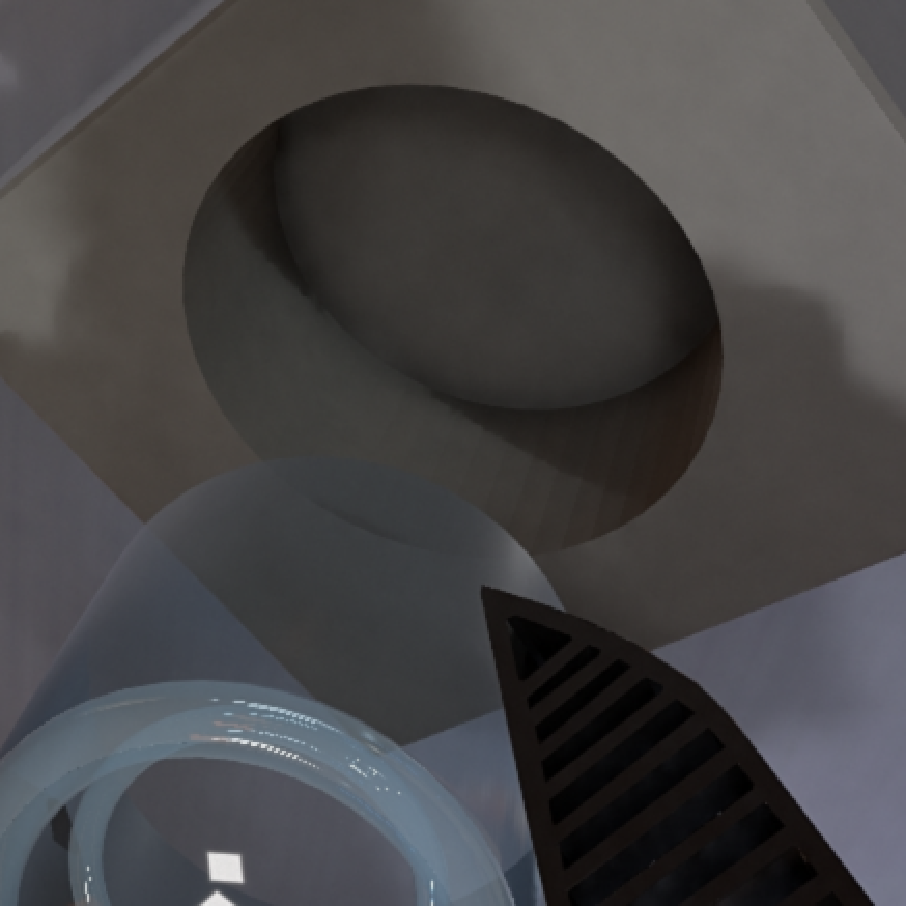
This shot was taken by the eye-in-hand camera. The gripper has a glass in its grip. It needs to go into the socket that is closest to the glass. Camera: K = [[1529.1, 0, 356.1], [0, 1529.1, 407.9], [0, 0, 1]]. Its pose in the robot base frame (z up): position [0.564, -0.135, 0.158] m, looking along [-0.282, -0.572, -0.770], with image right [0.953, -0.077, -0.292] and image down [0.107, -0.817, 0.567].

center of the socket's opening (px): (440, 343)
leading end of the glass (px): (331, 697)
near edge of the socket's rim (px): (540, 111)
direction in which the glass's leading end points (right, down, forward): [0.17, -0.28, 0.95]
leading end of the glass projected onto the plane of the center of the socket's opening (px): (376, 590)

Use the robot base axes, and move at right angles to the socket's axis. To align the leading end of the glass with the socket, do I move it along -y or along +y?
+y

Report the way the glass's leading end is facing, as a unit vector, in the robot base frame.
[-0.14, -0.33, -0.93]

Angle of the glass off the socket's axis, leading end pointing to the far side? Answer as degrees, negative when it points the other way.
+21

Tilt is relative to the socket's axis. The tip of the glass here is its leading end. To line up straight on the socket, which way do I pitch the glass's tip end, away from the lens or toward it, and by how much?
Toward the lens, 21°

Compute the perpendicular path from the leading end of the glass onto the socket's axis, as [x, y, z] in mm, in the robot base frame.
[8.5, 32.2, 0.0]

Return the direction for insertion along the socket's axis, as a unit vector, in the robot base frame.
[0.00, 0.00, -1.00]

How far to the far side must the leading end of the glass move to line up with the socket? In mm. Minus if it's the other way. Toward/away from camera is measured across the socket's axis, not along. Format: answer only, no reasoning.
-33.1
